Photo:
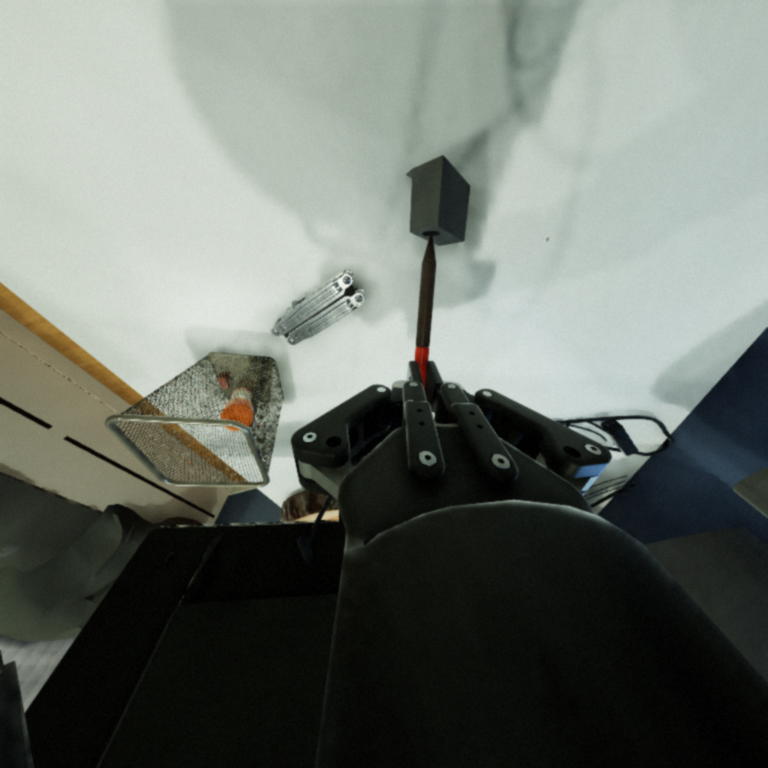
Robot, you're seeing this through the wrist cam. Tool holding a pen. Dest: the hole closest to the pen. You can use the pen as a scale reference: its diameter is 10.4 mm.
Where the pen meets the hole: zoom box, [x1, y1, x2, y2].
[380, 210, 480, 310]
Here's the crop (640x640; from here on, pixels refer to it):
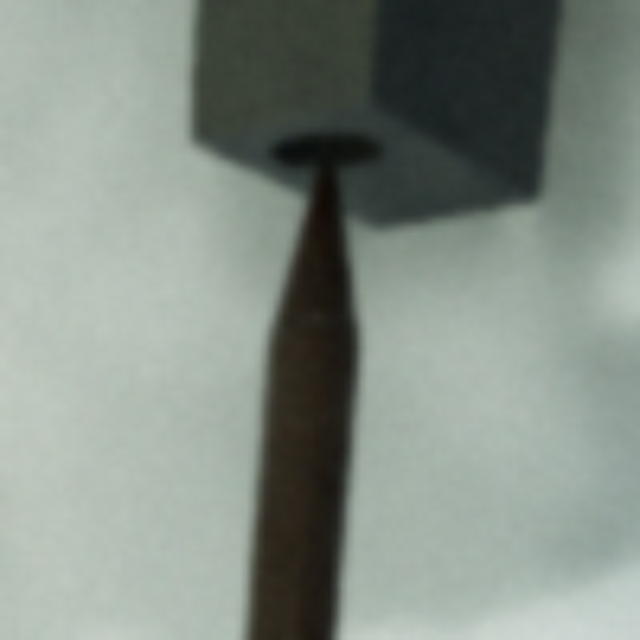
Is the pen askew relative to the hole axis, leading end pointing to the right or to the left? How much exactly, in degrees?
right, 0.5 degrees
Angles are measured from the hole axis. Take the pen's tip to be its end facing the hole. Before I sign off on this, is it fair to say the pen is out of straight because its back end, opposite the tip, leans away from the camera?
No
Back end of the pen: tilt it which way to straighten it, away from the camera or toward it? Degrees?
Away from the camera, 8.6°
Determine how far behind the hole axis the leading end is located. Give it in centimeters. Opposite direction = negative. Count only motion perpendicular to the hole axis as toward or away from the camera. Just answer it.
0.38
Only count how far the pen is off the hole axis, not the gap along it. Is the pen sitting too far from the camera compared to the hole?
Yes
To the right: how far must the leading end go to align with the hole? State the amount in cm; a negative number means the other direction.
-0.01
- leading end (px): [327, 171]
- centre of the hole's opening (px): [327, 151]
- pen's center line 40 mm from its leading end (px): [296, 564]
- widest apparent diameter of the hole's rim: 114 px
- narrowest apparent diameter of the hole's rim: 36 px
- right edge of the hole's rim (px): [385, 149]
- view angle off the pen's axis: 66.5 degrees
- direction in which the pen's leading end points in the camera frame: [0.05, -0.98, -0.18]
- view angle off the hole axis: 74.6 degrees
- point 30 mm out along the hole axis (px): [305, 465]
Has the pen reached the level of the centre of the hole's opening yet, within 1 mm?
yes
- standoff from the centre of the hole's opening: 0.08 cm
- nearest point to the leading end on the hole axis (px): [326, 160]
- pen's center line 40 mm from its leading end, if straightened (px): [298, 571]
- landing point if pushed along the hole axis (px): [327, 163]
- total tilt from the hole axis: 8.6 degrees
